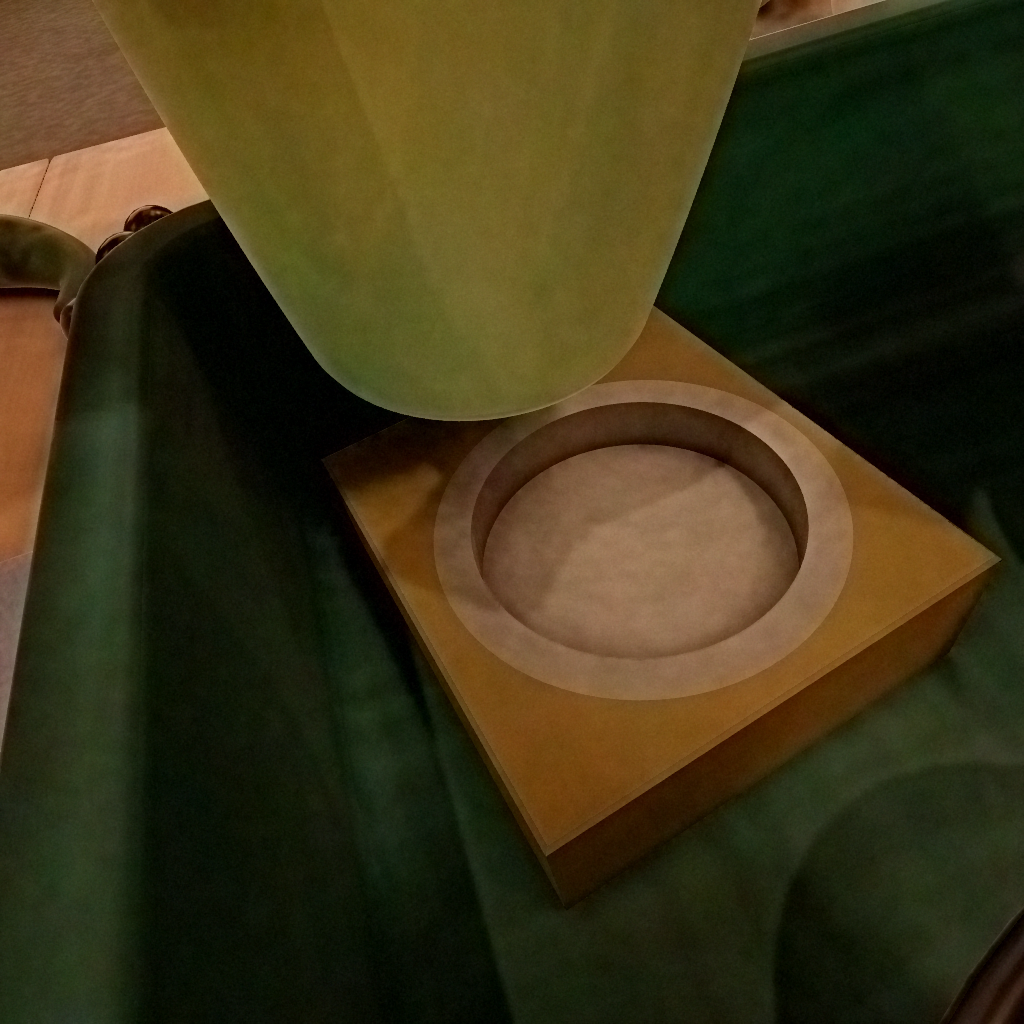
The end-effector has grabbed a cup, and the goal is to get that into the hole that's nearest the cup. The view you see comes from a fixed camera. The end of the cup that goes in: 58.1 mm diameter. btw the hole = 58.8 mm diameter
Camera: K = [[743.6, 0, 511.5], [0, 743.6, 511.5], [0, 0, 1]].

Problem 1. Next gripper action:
Swing the cup's top 5 degrees left and 3 degrees to the far side, pivoting on its bottom. Move the cup 21.2 mm right and 16.1 mm to the near side. Then guide it straight in.
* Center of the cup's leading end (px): (477, 308)
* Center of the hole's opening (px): (632, 512)
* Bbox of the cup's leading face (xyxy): [311, 217, 643, 427]
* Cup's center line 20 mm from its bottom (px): (464, 187)
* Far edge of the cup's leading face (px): (473, 218)
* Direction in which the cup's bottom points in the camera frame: [0.05, 0.61, 0.79]
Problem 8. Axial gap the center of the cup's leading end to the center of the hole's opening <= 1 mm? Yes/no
No
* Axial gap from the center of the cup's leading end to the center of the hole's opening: 36.0 mm
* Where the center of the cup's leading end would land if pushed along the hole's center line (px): (511, 465)
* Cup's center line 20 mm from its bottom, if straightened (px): (450, 185)
